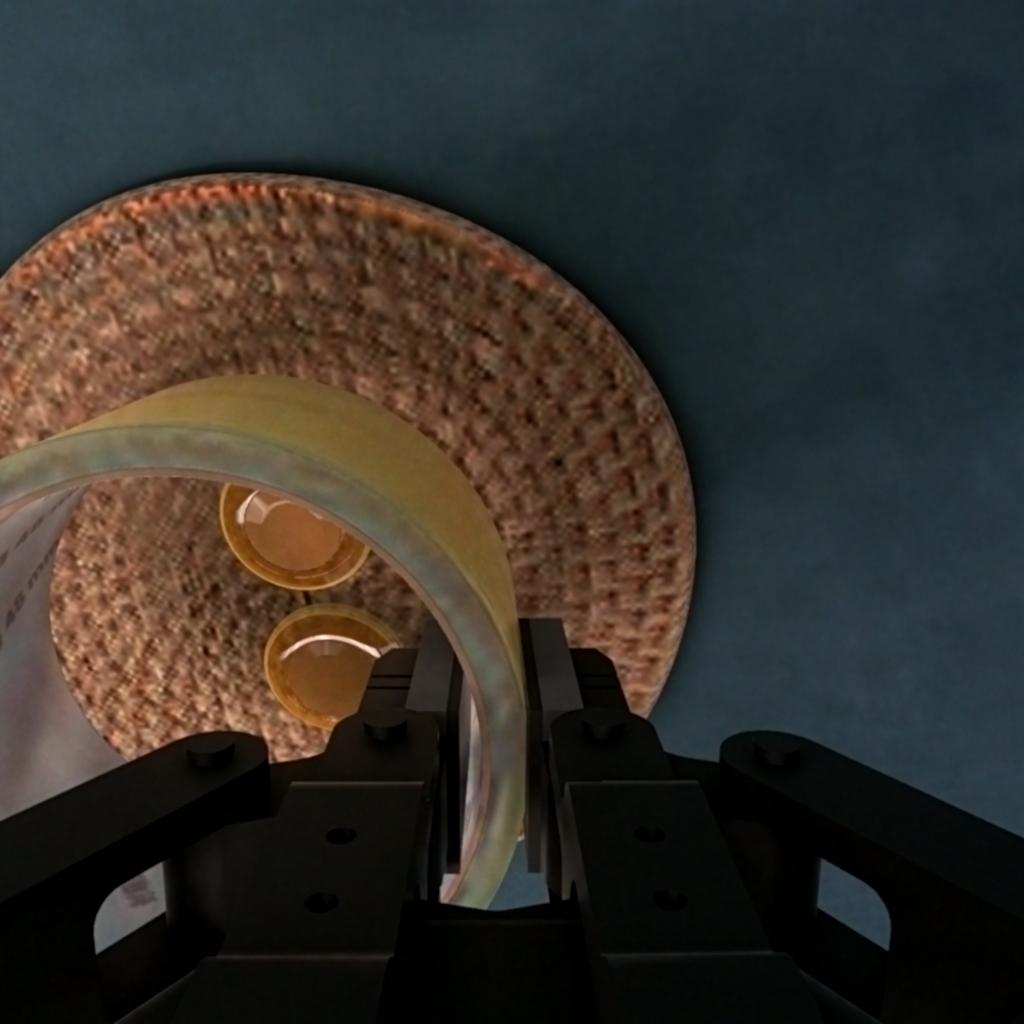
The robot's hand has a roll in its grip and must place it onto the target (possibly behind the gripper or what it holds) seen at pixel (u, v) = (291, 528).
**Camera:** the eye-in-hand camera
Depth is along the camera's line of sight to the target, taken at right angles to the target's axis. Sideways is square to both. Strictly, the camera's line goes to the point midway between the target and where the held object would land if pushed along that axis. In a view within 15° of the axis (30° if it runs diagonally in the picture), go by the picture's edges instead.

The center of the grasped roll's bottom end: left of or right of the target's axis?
right
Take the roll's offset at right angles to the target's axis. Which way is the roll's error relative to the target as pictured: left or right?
Right
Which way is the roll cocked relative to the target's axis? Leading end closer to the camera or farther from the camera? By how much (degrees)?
12° farther
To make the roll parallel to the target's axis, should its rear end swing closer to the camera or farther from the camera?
farther
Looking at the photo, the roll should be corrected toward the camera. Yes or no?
Yes
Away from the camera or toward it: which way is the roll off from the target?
away
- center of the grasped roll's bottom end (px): (268, 622)
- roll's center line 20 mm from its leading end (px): (242, 667)
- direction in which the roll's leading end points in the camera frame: [-0.03, -0.25, 0.97]
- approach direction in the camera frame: [0.08, -0.41, 0.91]
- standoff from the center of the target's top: 16.6 mm
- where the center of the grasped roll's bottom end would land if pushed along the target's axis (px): (294, 579)
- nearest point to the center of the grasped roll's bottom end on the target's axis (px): (264, 568)
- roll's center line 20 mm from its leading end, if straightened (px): (230, 686)
